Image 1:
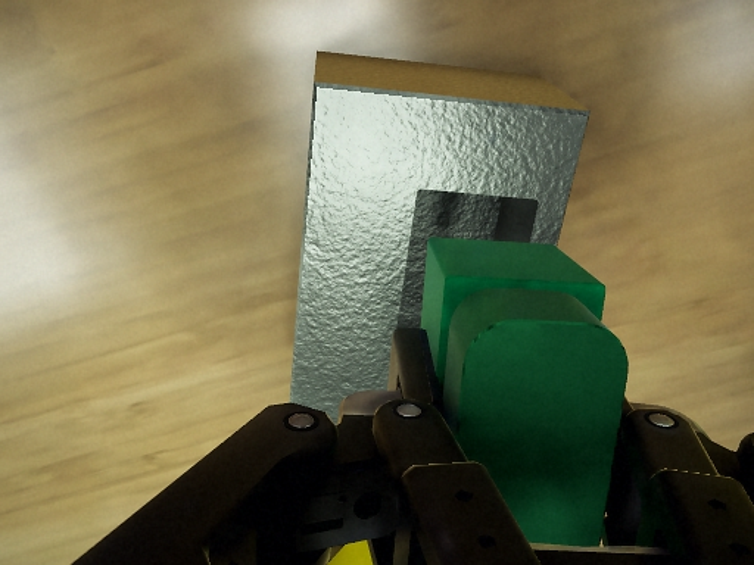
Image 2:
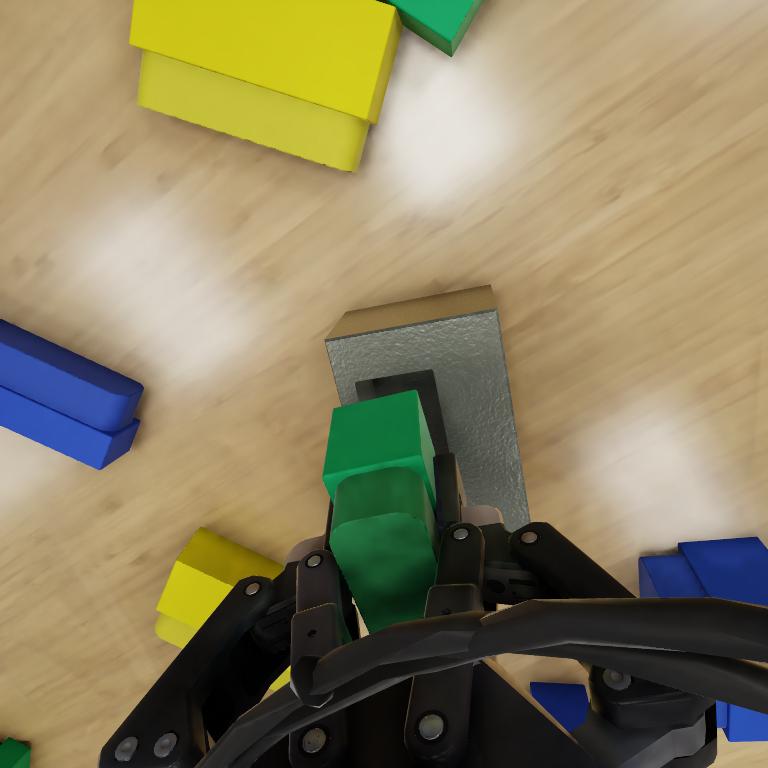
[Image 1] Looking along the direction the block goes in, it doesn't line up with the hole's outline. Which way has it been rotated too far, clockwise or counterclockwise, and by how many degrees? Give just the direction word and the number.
counterclockwise 3

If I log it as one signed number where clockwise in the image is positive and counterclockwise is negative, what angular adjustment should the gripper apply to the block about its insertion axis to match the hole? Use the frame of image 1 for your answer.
3°

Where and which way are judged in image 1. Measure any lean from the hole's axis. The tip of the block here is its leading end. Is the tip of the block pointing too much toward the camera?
No

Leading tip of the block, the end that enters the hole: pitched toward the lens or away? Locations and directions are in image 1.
Away

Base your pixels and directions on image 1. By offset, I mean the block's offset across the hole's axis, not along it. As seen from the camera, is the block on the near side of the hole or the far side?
far
